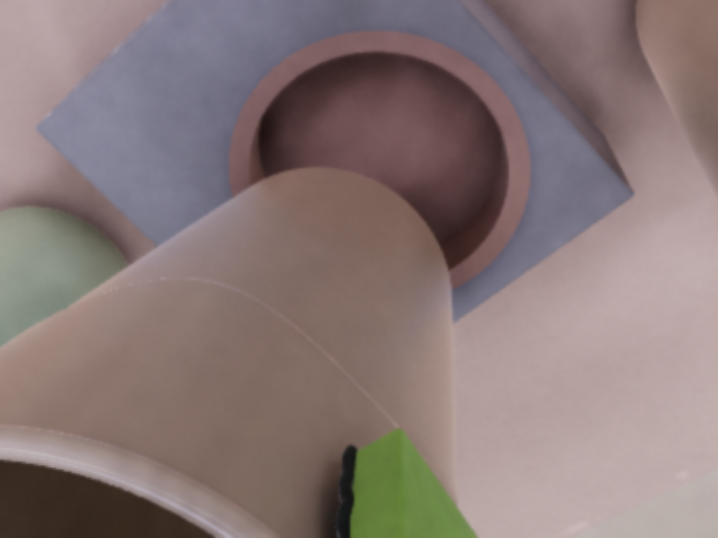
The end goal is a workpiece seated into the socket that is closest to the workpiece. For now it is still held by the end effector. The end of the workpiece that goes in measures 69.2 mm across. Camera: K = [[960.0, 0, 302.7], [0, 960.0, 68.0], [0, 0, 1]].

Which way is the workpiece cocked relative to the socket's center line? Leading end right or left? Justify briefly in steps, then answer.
Leading end at [324, 288]
50 mm back along its center line: [280, 372]
If it were straight, that would be at [307, 413]
The difference has a component of 30.6 px left
At about 4.66 px/mm, that's 30.6 / 4.66 = 6.6 mm
Its back end leans asin(6.6 / 50) = 8° that way, so its leading end points right
So: Right
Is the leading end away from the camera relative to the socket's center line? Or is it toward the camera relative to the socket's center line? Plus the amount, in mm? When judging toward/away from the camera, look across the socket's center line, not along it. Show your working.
Leading end at [324, 288], socket at [377, 174]
Gap along the axis ≈ 19.9 mm
Pushed straight in, it lands at [330, 250]
Its miss has a component of 80.6 px away from the camera
Scale that way ≈ 3.21 px/mm
Offset = 80.6 / 3.21 = 25.1 mm
So: Away, 25.1 mm
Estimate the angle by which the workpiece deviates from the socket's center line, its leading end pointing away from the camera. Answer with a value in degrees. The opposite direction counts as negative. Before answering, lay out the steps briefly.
Leading end at [324, 288]
50 mm back along its center line: [280, 372]
If it were straight, that would be at [307, 413]
The difference has a component of 33.7 px toward the camera
At about 3.89 px/mm, that's 33.7 / 3.89 = 8.7 mm
Its back end leans asin(8.7 / 50) = 10° that way, so its leading end points away from the camera
So: 10
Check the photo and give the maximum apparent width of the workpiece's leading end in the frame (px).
253 px
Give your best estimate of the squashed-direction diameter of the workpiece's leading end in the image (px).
232 px
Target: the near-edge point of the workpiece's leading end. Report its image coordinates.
[339, 167]
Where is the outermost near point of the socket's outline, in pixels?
[390, 52]
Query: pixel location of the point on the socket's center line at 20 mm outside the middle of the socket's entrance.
[375, 208]
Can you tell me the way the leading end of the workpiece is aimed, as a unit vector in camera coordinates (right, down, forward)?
[0.21, -0.14, 0.97]
